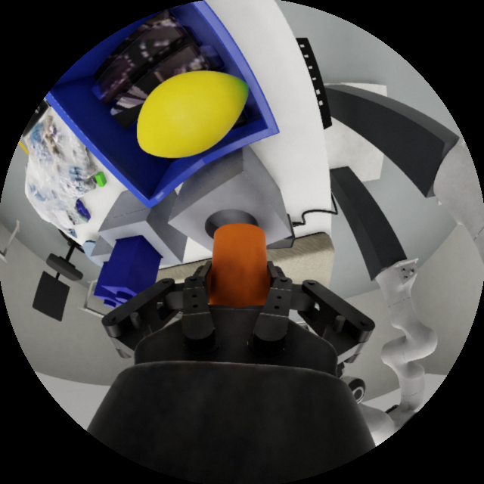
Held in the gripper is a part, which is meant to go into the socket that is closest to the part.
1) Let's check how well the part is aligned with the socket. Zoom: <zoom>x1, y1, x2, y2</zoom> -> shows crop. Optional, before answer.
<zoom>160, 160, 310, 310</zoom>
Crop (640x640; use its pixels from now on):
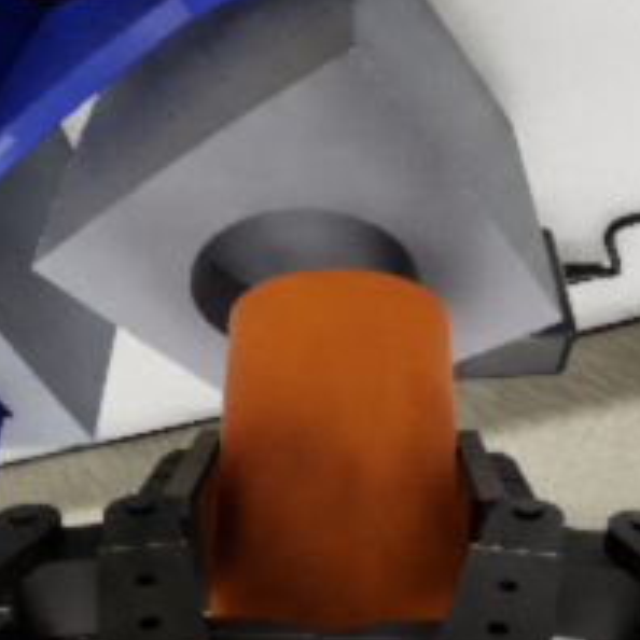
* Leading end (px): (339, 323)
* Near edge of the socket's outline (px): (303, 208)
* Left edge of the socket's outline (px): (190, 291)
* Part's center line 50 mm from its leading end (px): (336, 551)
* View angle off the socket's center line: 50 degrees
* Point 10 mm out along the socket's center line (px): (303, 327)
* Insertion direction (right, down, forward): [-0.01, -0.81, 0.58]
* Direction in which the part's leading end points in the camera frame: [0.01, -0.91, 0.42]
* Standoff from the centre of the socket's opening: 9.1 mm
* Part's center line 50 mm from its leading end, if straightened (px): (341, 539)
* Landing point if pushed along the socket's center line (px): (339, 291)

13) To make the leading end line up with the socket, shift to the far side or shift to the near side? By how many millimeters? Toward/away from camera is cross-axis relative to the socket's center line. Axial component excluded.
Far side, 0.6 mm

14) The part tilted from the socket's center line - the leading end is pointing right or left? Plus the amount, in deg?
Right, 1 degree

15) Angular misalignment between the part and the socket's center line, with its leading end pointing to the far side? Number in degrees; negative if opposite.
-10
